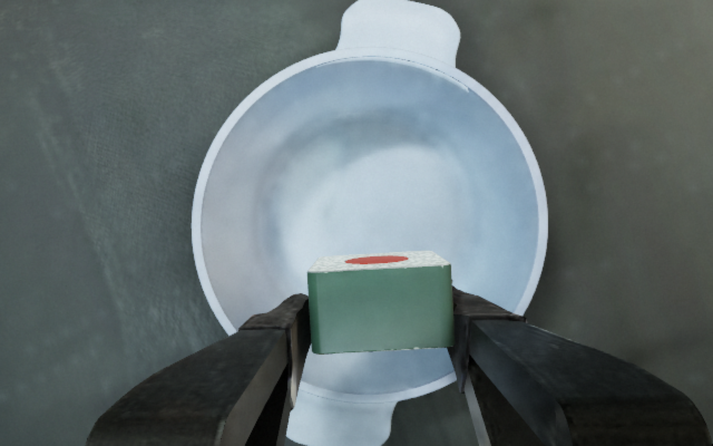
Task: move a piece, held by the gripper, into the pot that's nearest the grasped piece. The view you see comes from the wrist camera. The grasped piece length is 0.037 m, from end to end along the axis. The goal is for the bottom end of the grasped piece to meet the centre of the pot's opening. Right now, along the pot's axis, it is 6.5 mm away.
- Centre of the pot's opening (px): [368, 227]
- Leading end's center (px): [376, 285]
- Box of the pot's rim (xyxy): [201, 57, 538, 393]
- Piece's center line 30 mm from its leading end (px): [380, 304]
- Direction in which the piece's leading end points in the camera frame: [0.01, -0.04, 1.00]
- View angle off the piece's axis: 9.6 degrees
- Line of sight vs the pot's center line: 3.4 degrees
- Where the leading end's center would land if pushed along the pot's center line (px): [376, 282]
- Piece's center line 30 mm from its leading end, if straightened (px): [380, 304]
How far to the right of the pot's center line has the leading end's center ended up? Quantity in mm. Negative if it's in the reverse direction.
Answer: 2
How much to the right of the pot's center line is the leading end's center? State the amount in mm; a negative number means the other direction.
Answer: 2
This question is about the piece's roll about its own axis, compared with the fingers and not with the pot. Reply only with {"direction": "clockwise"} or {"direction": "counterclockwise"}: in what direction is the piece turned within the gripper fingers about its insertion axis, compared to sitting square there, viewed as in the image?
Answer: {"direction": "counterclockwise"}
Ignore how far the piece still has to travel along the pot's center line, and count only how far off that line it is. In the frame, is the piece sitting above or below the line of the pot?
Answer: Below
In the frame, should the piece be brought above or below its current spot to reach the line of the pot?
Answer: Above
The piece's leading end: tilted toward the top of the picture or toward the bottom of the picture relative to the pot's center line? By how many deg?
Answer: Down, 0.5 degrees
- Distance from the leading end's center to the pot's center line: 19 mm
